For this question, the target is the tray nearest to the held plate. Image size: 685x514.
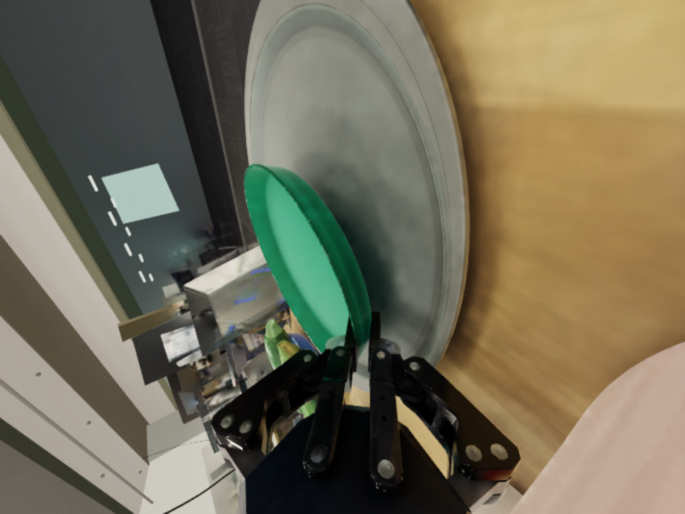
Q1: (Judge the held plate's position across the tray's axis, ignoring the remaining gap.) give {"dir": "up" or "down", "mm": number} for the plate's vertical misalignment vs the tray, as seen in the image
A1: {"dir": "down", "mm": 26.7}
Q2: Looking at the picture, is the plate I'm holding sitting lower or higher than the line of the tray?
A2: lower
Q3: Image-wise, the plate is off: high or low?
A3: Low
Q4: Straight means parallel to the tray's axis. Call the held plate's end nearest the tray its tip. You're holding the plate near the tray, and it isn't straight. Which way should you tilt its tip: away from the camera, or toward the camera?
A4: away
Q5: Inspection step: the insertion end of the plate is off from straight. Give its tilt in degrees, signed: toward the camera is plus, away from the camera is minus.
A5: 3°
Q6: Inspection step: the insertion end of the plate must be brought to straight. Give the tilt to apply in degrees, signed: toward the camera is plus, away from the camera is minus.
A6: -3°
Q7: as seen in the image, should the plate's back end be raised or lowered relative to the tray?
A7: it should be raised.
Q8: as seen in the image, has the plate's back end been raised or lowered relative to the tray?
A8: it's been lowered.
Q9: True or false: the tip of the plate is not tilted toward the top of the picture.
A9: False
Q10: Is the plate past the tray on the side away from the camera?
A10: No
